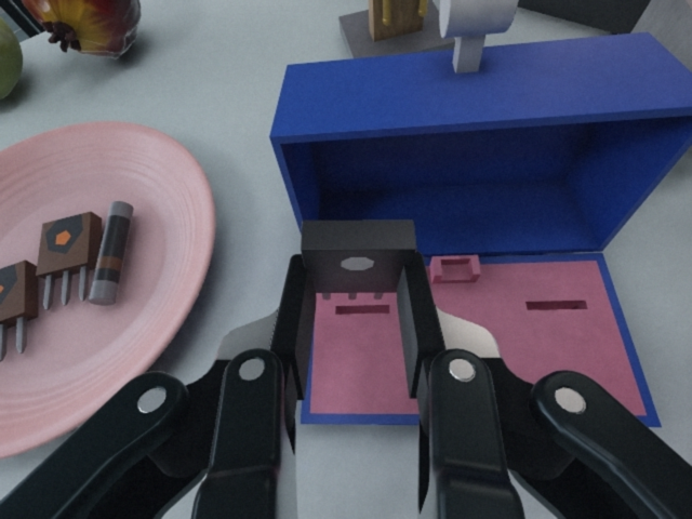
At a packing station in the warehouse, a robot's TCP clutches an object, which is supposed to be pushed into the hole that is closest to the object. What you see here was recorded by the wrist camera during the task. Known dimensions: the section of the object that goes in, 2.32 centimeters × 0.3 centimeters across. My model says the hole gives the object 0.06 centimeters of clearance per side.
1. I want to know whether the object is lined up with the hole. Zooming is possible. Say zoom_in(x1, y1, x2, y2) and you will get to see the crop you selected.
zoom_in(280, 210, 420, 350)
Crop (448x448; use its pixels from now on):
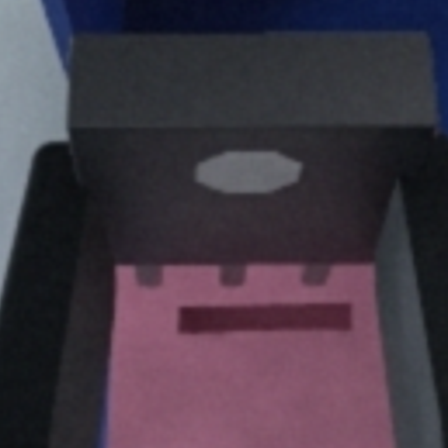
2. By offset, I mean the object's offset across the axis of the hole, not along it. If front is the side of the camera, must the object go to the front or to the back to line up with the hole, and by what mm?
To the back, 1 mm.
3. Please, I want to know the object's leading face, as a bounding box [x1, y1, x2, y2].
[143, 276, 317, 291]
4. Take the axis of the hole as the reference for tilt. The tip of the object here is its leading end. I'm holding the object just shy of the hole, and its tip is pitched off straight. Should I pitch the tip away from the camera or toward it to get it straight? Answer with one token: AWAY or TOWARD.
TOWARD
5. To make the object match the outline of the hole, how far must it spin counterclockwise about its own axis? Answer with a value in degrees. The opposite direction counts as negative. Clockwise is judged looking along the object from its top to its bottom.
-1.3
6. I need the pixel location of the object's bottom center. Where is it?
(230,283)
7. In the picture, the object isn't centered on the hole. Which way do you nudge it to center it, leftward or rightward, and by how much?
Rightward, 3 mm
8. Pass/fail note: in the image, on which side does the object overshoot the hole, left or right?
Left
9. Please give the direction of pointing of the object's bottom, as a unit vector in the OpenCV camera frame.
[-0.02, 0.41, 0.91]
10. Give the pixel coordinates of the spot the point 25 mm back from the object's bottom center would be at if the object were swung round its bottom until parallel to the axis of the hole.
(210,207)
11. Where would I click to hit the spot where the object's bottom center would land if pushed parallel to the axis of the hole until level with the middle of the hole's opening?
(243,330)
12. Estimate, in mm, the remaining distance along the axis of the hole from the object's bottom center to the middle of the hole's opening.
20 mm
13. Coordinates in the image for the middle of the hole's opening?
(264,318)
